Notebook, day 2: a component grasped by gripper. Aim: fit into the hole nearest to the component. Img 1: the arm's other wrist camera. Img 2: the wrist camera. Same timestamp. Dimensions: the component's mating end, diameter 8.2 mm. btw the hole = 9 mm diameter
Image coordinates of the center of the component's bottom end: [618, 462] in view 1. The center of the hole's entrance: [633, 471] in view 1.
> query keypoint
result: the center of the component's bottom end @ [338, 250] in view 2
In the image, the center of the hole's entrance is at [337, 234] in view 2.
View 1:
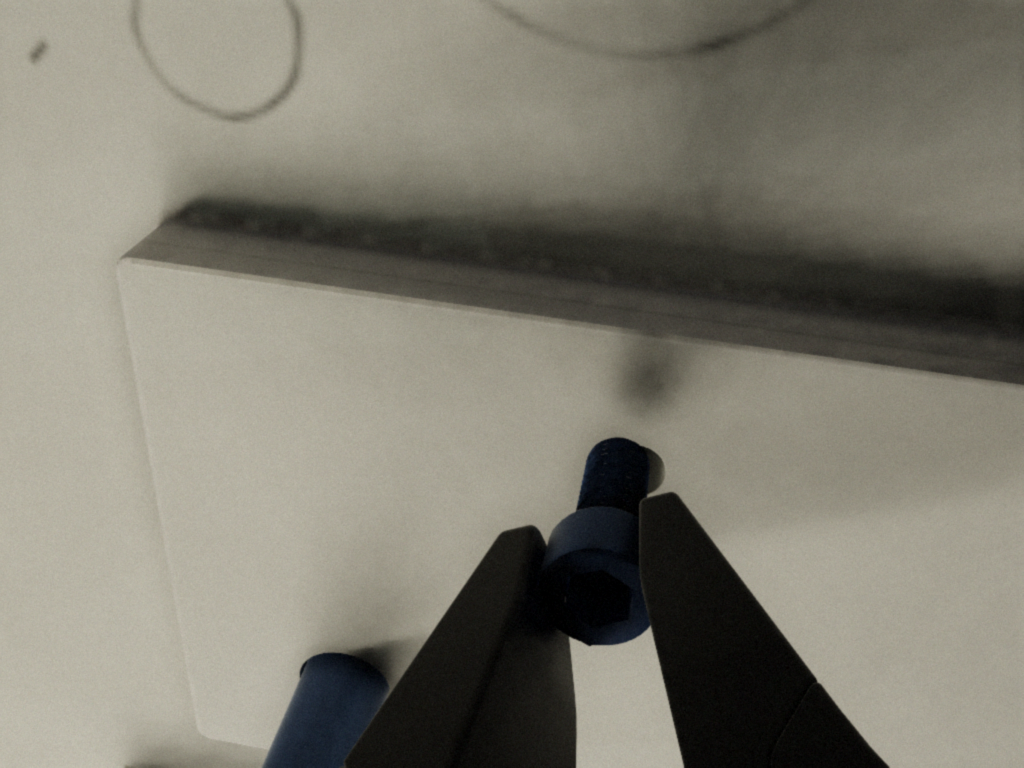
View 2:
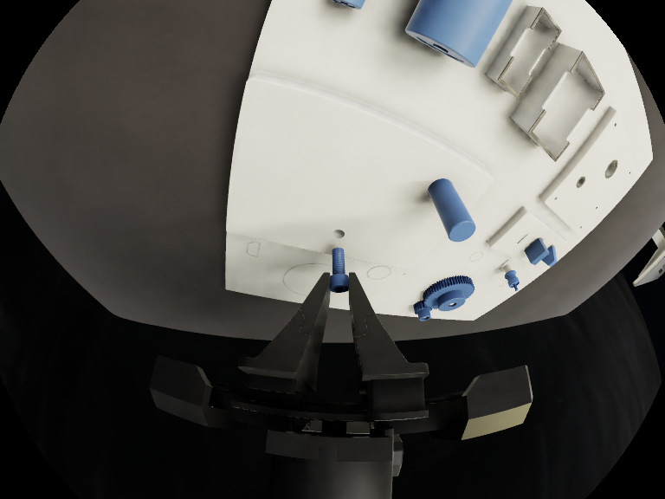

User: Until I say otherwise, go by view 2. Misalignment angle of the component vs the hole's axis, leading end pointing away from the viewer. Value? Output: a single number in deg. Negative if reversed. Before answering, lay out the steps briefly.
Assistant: If it were straight, the component would be seen about 51° from end-on
It's seen about 58° from end-on
Its rear end leans 58 - 51 = 7° away from the viewer, so its leading end points toward the viewer
So: -7

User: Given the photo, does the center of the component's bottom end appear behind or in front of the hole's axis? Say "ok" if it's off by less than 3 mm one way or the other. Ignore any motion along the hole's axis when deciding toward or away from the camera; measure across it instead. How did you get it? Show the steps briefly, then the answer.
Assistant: View 2: leading end at [338, 250], hole at [337, 234]
View 1: leading end at [618, 462], hole at [633, 471]
Let g be the gap along the axis, d the offset away from view 2's camera, and s the offset to the right in view 2
s ≈ -0.4 mm
In view 2 it looks 10.9 mm out along the axis: 0.74 g + 0.68 d = 10.9
In view 1 it looks -1.0 mm out along the axis: 0.61 g - 0.75 d + 0.25 s = -1.0
Solving: g = 7.8 mm, d = 7.5 mm
So: behind

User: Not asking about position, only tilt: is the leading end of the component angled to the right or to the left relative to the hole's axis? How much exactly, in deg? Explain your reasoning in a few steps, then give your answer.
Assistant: Leading end at [338, 250]
20 mm back along its center line: [339, 277]
If it were straight, that would be at [339, 275]
The difference has a component of 0.4 px to the left
At about 1.58 px/mm, that's 0.4 / 1.58 = 0.3 mm
Its rear end leans asin(0.3 / 20) = 1° that way, so its leading end points to the right
So: right, 1°

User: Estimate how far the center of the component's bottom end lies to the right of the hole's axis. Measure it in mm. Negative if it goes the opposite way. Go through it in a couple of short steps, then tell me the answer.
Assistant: Leading end at [338, 250], hole at [337, 234]
Gap along the axis ≈ 7.9 mm
Pushed straight in, it lands at [337, 241]
Its miss has a component of 0.6 px to the left
Scale that way ≈ 1.46 px/mm
Offset = 0.6 / 1.46 = 0.4 mm
So: -0.4
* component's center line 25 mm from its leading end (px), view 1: [600, 579]
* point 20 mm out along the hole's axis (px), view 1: [626, 569]
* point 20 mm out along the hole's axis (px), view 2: [339, 258]
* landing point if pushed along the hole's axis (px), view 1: [621, 428]

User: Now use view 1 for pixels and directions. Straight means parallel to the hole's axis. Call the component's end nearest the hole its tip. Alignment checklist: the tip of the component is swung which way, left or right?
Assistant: right
